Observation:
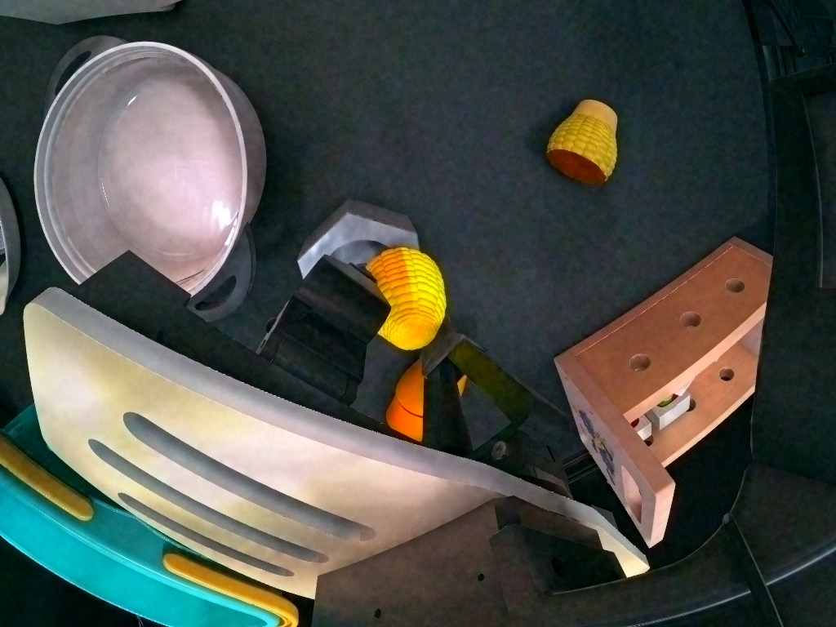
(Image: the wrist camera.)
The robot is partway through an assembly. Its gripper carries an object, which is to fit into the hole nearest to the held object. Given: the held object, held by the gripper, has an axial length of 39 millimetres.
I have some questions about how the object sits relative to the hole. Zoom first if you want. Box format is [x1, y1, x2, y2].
[310, 150, 560, 400]
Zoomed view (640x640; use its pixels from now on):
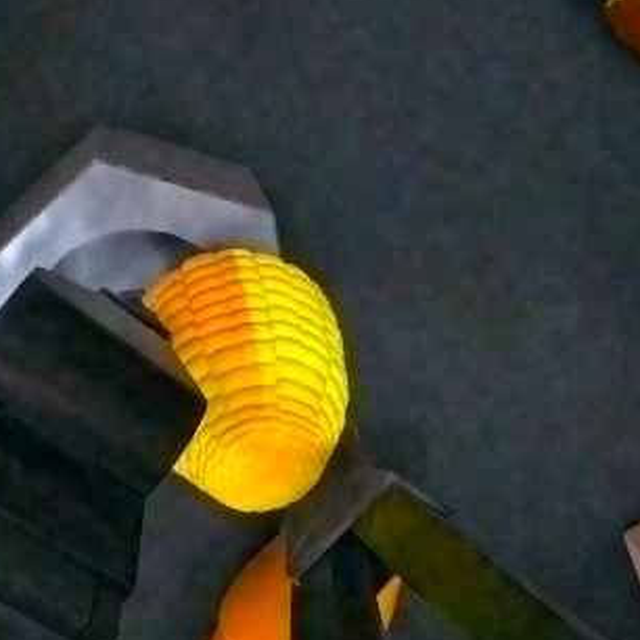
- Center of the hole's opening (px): (137, 328)
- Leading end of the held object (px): (230, 332)
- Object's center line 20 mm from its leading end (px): (248, 401)
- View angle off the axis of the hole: 23°
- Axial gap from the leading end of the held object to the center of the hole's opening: 3.4 mm
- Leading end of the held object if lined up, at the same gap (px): (137, 336)
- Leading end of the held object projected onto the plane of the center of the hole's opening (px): (228, 325)

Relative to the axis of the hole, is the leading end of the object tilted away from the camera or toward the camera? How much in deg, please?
11° toward

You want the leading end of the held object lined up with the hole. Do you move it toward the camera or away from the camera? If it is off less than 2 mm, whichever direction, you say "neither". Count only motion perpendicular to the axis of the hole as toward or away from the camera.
Toward

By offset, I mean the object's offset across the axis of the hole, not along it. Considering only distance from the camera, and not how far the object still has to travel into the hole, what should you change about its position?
Move it closer to the camera

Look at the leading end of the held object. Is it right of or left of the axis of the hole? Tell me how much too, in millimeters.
16.5 mm right

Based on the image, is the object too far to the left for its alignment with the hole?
No
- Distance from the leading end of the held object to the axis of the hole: 16.7 mm
